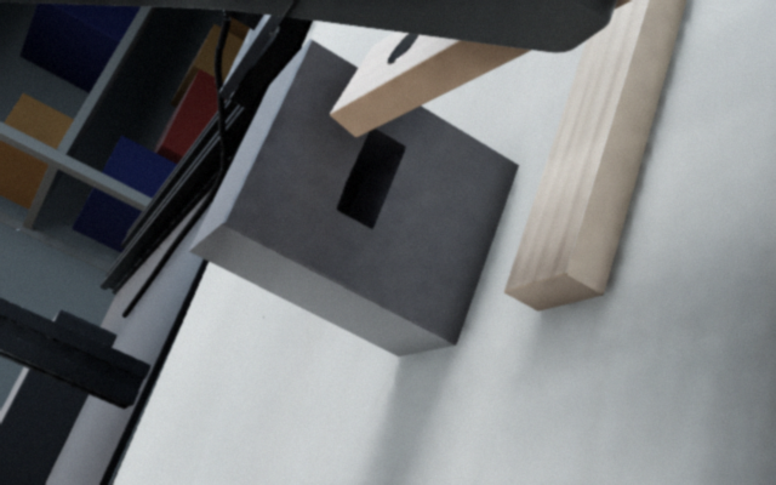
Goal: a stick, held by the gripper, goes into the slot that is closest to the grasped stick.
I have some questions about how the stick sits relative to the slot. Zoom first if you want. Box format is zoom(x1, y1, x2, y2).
zoom(210, 0, 560, 350)
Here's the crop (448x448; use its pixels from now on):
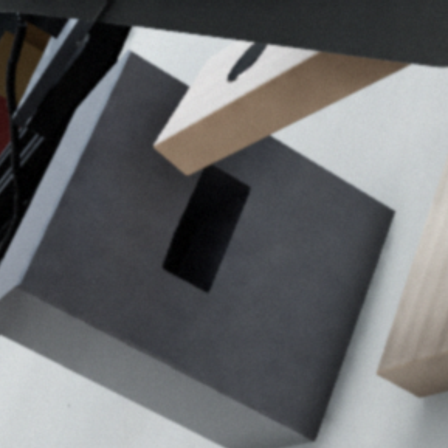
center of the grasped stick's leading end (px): (197, 117)
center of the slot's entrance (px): (206, 226)
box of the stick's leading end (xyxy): [151, 58, 240, 177]
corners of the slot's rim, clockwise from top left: (205, 160), (251, 187), (208, 293), (159, 267)
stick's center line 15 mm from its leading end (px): (255, 83)
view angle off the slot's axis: 29.0°
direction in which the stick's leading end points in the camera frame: [-0.53, 0.15, 0.83]
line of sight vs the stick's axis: 35.9°
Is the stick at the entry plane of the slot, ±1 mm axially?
no
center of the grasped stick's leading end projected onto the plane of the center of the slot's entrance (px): (161, 147)
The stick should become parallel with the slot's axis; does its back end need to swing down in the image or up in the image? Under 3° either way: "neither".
neither
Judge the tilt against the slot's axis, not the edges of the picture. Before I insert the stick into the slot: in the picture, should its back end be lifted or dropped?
Lifted
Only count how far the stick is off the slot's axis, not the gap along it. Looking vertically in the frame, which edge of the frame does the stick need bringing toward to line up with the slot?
The bottom edge
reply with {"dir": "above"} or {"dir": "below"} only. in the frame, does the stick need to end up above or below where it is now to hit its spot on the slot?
{"dir": "below"}
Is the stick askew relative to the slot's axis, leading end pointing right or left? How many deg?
7.2° left
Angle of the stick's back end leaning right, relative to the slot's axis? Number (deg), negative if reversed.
7.2
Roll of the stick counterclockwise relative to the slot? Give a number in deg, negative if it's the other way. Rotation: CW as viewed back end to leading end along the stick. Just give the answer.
-7.7
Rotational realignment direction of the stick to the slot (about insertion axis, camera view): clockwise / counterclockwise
counterclockwise
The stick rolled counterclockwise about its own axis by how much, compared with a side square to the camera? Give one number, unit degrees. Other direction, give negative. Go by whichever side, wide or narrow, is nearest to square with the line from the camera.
23.4
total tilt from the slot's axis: 7.4°
